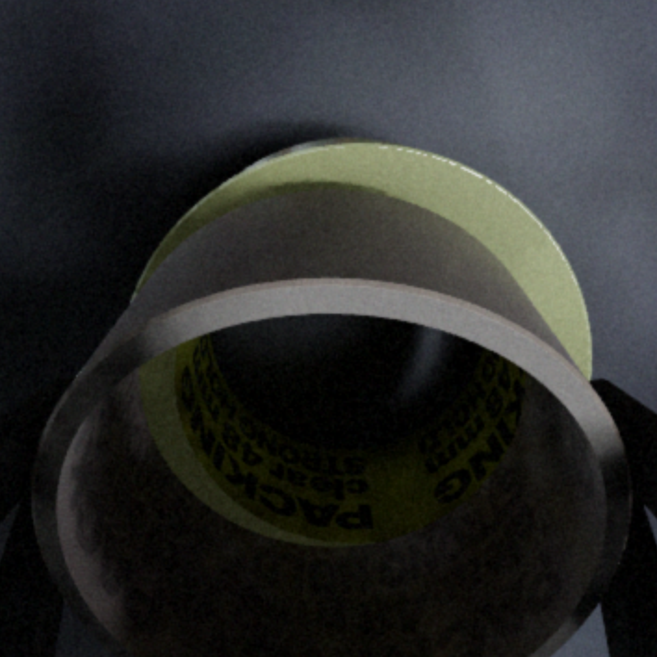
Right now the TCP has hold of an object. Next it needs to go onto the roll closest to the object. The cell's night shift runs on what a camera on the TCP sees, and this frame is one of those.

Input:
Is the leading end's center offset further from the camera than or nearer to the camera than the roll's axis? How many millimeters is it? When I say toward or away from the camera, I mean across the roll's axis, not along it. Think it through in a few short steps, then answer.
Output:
Leading end at (332, 400), roll at (360, 389)
Gap along the axis ≈ 6.5 mm
Pushed straight on, it lands at (331, 388)
Its miss has a component of 4.4 px nearer to the camera
Scale that way ≈ 4.49 px/mm
Offset = 4.4 / 4.49 = 1.0 mm
Answer: 1.0 mm nearer
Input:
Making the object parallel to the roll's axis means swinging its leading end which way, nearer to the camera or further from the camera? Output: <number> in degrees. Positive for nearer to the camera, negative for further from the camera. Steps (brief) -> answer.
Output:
Leading end at (332, 400)
30 mm back along its center line: (331, 491)
If it were straight, that would be at (337, 473)
The difference has a component of 18.0 px further from the camera
At about 5.43 px/mm, that's 18.0 / 5.43 = 3.3 mm
Its rear end leans asin(3.3 / 30) = 6° that way, so its leading end points nearer to the camera
Answer: -6
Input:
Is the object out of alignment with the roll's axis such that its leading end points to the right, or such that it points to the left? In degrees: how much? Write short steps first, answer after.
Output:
Leading end at (332, 400)
30 mm back along its center line: (331, 491)
If it were straight, that would be at (337, 473)
The difference has a component of 7.9 px to the left
At about 6.43 px/mm, that's 7.9 / 6.43 = 1.2 mm
Its rear end leans asin(1.2 / 30) = 2° that way, so its leading end points to the right
Answer: 2° right
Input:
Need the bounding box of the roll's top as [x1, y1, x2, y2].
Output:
[120, 144, 593, 582]
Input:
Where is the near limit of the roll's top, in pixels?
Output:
(333, 142)
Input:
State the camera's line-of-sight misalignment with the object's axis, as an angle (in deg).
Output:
29
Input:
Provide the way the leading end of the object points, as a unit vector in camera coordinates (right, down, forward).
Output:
[-0.02, -0.19, 0.98]
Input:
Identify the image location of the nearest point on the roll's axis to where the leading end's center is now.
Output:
(362, 401)
